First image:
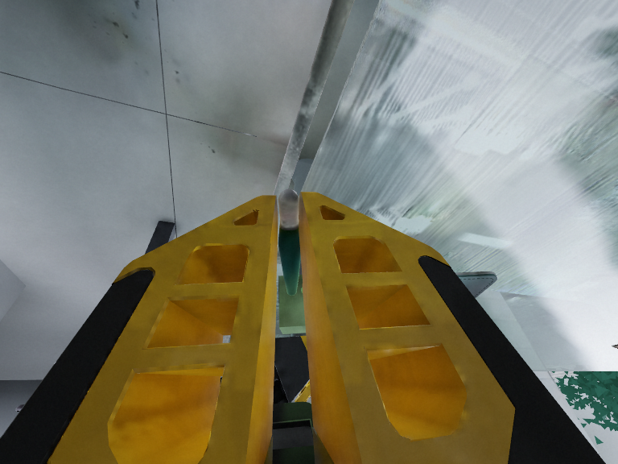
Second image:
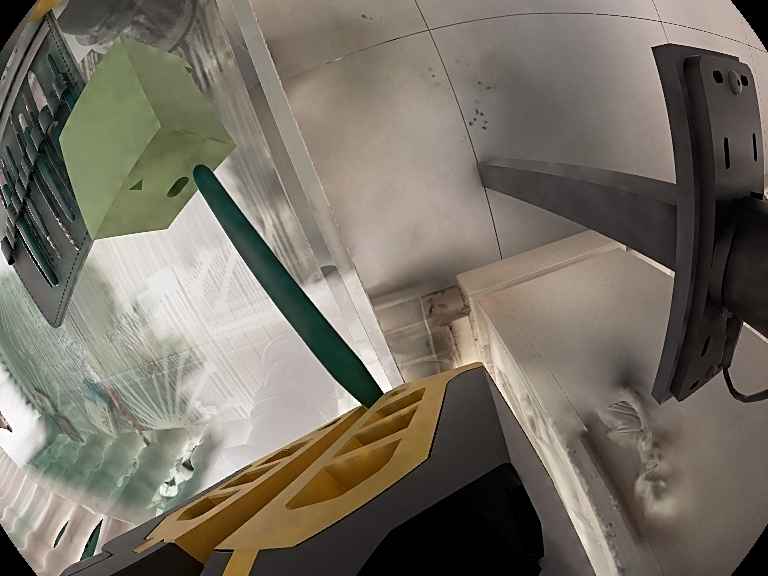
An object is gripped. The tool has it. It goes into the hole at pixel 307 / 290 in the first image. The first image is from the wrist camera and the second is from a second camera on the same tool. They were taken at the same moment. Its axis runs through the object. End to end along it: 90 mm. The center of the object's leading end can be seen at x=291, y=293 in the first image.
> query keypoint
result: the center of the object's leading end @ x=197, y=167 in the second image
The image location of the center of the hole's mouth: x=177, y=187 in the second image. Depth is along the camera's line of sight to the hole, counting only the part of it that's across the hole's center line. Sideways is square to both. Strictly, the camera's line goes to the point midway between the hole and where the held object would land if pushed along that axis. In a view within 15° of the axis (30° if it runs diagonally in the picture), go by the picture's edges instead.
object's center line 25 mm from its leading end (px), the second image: x=250, y=245
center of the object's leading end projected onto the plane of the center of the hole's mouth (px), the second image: x=193, y=161
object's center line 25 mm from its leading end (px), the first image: x=291, y=278
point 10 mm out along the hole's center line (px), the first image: x=308, y=285
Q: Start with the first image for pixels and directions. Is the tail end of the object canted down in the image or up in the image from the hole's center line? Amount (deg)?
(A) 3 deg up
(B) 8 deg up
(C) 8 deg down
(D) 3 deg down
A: A
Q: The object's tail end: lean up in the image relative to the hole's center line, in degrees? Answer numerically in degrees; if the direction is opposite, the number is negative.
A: +3
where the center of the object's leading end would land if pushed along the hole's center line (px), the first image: x=291, y=294
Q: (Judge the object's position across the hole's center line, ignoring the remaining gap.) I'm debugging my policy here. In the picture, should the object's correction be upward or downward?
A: Upward
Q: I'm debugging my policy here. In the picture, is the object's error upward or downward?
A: Downward
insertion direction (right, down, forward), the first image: [-0.04, 0.45, 0.89]
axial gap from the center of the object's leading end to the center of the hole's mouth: 2.2 mm
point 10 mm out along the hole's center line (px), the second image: x=194, y=215
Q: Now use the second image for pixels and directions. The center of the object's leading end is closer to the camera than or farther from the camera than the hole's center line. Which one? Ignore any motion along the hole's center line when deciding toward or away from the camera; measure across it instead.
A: closer
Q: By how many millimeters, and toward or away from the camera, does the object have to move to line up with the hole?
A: 6.5 mm away from the camera.
